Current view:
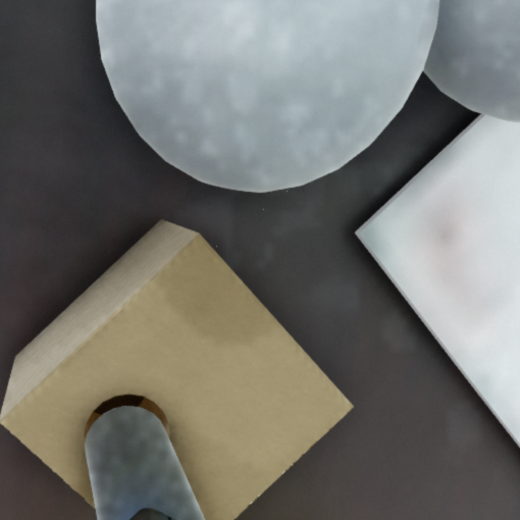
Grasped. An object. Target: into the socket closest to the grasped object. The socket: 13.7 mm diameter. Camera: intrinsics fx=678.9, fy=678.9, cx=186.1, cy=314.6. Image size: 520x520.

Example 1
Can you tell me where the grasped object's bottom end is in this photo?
(125, 441)
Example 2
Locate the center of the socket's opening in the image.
(127, 435)
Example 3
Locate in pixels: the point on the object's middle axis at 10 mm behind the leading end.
(135, 473)
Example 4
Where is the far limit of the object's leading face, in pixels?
(134, 476)
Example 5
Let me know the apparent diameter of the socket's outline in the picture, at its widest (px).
86
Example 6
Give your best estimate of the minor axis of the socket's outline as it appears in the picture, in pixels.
80
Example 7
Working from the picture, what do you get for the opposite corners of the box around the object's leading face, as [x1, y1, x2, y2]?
[84, 403, 165, 478]
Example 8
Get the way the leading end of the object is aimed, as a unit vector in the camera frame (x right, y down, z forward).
[-0.22, -0.28, 0.93]
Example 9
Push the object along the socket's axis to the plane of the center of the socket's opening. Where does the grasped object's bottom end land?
(123, 435)
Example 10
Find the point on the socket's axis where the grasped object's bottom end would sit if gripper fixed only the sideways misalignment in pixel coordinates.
(129, 442)
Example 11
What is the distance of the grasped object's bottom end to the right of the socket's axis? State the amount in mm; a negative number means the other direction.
-0.5
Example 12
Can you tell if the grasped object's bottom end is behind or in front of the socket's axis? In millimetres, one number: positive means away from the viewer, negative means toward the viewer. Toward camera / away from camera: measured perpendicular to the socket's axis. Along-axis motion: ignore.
-0.2
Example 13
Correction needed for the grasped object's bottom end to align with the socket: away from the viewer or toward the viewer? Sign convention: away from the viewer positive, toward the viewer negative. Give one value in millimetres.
0.2
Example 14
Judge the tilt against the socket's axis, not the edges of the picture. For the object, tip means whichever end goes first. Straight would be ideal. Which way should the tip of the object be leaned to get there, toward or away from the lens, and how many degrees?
Away from the lens, 6°
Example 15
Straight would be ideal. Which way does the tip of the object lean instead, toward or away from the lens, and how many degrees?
Toward the lens, 6°
